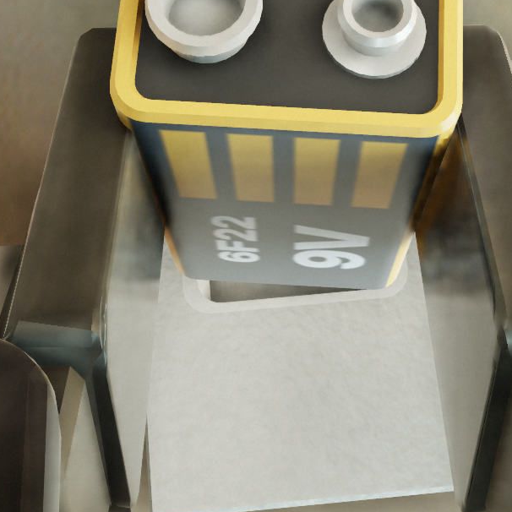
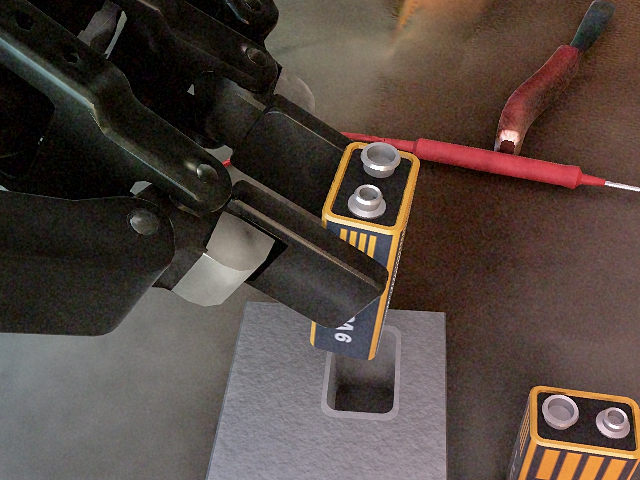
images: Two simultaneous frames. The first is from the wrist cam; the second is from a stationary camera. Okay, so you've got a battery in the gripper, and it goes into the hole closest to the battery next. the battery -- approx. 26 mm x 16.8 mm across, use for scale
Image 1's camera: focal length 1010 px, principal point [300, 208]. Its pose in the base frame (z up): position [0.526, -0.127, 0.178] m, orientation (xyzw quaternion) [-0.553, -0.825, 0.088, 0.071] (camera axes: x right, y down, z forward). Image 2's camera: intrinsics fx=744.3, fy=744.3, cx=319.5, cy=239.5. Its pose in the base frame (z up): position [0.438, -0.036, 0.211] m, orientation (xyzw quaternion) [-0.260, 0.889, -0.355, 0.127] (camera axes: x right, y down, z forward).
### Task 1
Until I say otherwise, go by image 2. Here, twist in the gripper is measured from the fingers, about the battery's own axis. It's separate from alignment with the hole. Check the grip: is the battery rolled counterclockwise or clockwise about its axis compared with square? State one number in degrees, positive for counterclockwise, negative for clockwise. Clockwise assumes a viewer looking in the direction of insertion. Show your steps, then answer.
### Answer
Across its lower end, its midline runs from [320, 307] to [384, 323]
Square in the fingers, that would run from [319, 308] to [384, 321]
So it's rolled about 4° clockwise
Final answer: -4
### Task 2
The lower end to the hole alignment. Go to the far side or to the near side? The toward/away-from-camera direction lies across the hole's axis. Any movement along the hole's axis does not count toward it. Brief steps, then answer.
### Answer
Lower end at [352, 315], hole at [362, 368]
Gap along the axis ≈ 22.4 mm
Pushed straight in, it lands at [353, 366]
Its miss has a component of 2.8 px to the far side
Scale that way ≈ 3.05 px/mm
Offset = 2.8 / 3.05 = 0.9 mm
Final answer: Near side
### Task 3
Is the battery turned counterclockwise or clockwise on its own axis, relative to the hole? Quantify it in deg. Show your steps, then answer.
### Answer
Across its lower end, its midline runs from [320, 307] to [384, 323]
Matched to the hole, that would run from [319, 311] to [385, 319]
So it's rolled about 9° clockwise
Final answer: Clockwise, 9°
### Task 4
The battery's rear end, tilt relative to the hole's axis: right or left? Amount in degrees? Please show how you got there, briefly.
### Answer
Lower end at [352, 315]
30 mm back along its center line: [365, 233]
If it were straight, that would be at [350, 231]
The difference has a component of 14.5 px right
At about 4.46 px/mm, that's 14.5 / 4.46 = 3.3 mm
Its rear end leans asin(3.3 / 30) = 6° that way, so its lower end points left
Final answer: Right, 6°
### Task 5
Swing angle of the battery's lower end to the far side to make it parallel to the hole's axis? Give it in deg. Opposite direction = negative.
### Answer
-1
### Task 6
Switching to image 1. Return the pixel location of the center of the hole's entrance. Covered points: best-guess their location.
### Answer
[291, 232]
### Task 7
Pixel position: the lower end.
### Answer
[289, 216]
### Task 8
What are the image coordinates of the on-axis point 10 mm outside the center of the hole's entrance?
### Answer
[292, 216]
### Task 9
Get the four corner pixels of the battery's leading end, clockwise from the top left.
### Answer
[185, 144], [402, 156], [398, 292], [171, 279]
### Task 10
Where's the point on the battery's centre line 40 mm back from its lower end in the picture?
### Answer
[290, 54]
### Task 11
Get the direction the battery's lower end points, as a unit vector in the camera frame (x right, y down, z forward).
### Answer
[-0.01, 0.33, 0.94]
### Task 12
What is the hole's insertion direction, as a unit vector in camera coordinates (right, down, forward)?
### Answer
[-0.02, 0.22, 0.97]
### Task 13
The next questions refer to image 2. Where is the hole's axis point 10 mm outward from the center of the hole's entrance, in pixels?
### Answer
[362, 347]
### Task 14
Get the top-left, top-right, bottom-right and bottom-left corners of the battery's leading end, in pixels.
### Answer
[332, 270], [394, 285], [374, 364], [306, 347]
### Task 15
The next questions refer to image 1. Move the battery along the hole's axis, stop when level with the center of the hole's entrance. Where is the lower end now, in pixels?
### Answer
[288, 251]
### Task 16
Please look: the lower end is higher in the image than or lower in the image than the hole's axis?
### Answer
Lower
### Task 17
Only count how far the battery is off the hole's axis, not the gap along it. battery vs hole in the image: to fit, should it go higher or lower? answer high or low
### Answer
high
